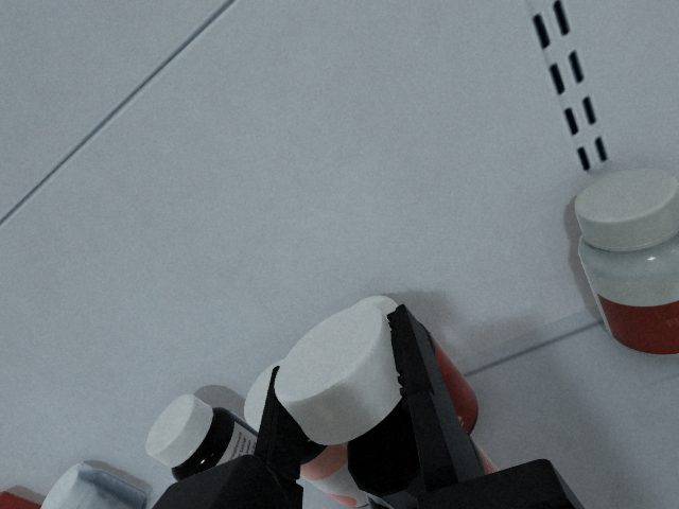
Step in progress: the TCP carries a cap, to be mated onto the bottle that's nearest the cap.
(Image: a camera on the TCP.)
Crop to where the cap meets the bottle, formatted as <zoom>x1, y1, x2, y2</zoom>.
<zoom>240, 179, 570, 509</zoom>
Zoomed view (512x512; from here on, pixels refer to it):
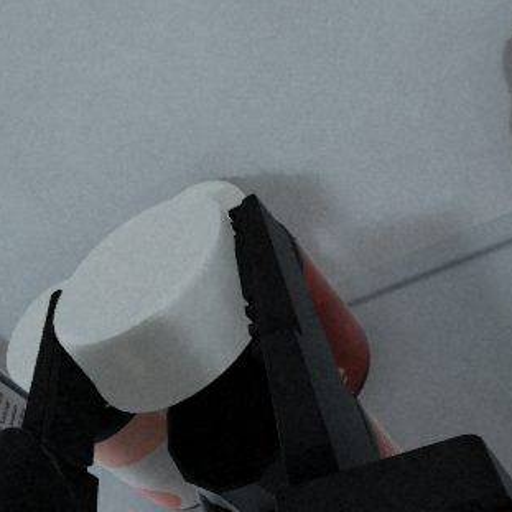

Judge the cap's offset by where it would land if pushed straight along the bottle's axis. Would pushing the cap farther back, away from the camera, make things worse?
No

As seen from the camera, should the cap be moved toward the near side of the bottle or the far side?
far

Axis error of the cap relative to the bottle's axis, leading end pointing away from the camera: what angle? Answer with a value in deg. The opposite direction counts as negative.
-10

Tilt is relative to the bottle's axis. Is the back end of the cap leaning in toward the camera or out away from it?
away

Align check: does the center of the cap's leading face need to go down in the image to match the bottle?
Yes

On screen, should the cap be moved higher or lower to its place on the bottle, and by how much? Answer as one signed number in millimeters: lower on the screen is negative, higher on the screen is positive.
-7.9 mm

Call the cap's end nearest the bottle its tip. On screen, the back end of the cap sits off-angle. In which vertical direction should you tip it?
Down
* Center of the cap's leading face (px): (180, 319)
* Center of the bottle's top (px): (227, 408)
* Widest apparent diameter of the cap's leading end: 209 px
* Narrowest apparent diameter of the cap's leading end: 116 px
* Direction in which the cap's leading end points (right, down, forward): [0.56, 0.79, 0.25]
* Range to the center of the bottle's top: 17.8 cm

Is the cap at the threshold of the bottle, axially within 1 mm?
No
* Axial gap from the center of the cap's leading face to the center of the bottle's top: 42.7 mm
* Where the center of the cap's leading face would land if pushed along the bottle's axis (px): (265, 403)
